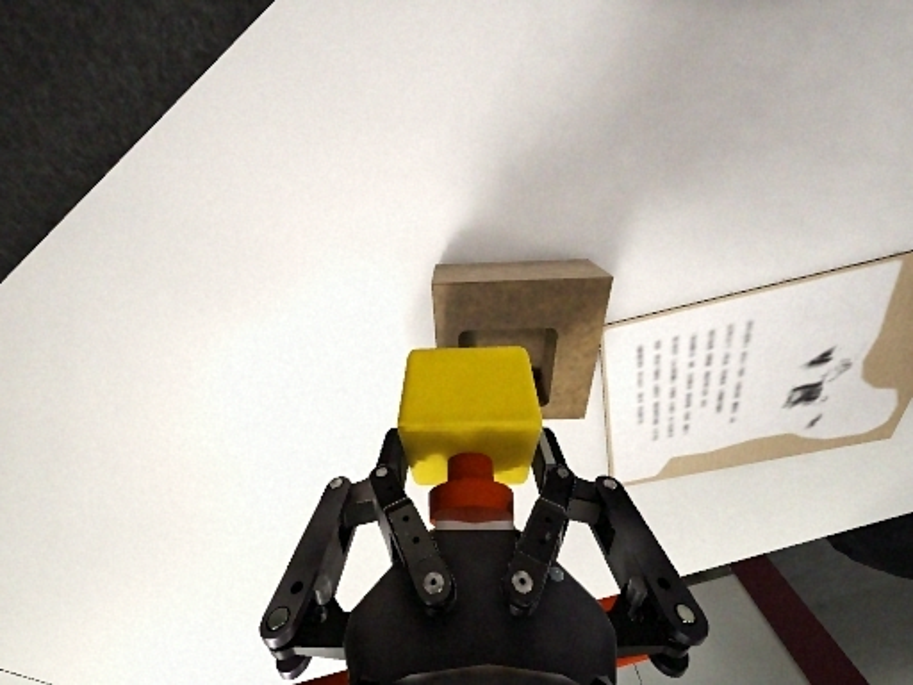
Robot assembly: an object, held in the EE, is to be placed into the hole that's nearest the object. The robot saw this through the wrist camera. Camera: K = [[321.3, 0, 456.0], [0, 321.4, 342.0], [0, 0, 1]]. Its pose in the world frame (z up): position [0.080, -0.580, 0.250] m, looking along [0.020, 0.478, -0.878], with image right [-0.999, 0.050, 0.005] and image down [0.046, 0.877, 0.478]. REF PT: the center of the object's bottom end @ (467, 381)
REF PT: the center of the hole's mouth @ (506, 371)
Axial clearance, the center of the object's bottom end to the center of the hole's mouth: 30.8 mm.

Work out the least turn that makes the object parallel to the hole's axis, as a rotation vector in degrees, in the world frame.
[16, -1, 0]

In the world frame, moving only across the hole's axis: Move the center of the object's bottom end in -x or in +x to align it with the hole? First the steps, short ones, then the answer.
Move right ≈ 27.7 mm, along [-0.99, -0.13, 0.00]
Move away from the camera ≈ 18.2 mm, along [-0.13, 0.99, 0.00]
x: 27.7 × -0.99 + 18.2 × -0.13 = -29.8 mm
So: -x

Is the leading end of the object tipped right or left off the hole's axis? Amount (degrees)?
3° right

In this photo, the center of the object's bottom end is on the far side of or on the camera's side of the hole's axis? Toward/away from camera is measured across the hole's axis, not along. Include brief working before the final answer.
Leading end at (467, 381), hole at (506, 371)
Gap along the axis ≈ 30.8 mm
Pushed straight in, it lands at (466, 356)
Its miss has a component of 20.6 px towards the camera
Scale that way ≈ 1.13 px/mm
Offset = 20.6 / 1.13 = 18.2 mm
So: camera's side

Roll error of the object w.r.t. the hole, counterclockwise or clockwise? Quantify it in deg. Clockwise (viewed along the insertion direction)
0°

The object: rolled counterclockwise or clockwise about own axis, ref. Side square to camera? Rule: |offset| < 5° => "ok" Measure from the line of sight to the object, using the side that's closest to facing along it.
ok

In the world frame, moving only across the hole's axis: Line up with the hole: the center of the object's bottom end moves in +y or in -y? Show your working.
Move right ≈ 27.7 mm, along [-0.99, -0.13, 0.00]
Move away from the camera ≈ 18.2 mm, along [-0.13, 0.99, 0.00]
y: 27.7 × -0.13 + 18.2 × 0.99 = 14.4 mm
So: +y

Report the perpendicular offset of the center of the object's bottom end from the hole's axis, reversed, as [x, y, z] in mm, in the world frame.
[-29.9, 14.5, 0.0]

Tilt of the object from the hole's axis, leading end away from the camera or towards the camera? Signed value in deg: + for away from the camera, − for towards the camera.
-16

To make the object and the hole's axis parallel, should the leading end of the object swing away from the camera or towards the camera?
away
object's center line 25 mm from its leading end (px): (468, 414)
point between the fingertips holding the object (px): (468, 423)
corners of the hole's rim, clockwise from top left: (458, 331), (558, 327), (548, 406), (460, 409)
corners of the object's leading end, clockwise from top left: (411, 347), (523, 344), (513, 408), (423, 410)
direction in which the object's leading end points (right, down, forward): [0.00, -0.70, 0.71]
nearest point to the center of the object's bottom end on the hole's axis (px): (512, 396)
